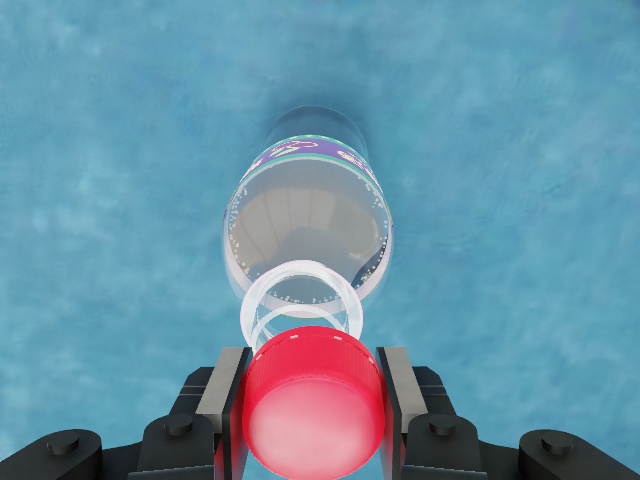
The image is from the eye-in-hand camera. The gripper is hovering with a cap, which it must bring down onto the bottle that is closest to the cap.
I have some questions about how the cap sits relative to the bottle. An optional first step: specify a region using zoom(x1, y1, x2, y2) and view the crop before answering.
zoom(210, 250, 410, 450)
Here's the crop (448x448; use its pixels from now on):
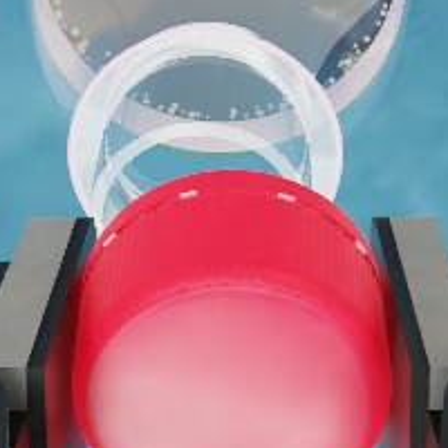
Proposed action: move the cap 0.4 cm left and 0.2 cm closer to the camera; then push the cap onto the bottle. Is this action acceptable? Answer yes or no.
No. Tilt the cap's back end 4.1° closer to the camera, pivoting on its leading end. Then make that move, and guide it straight on.
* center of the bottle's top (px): (200, 224)
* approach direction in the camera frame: [0.01, -0.33, 0.94]
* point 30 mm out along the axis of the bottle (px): (187, 389)
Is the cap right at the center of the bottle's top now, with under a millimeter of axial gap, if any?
no
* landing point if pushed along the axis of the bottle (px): (233, 242)
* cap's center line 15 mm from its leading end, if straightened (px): (228, 384)
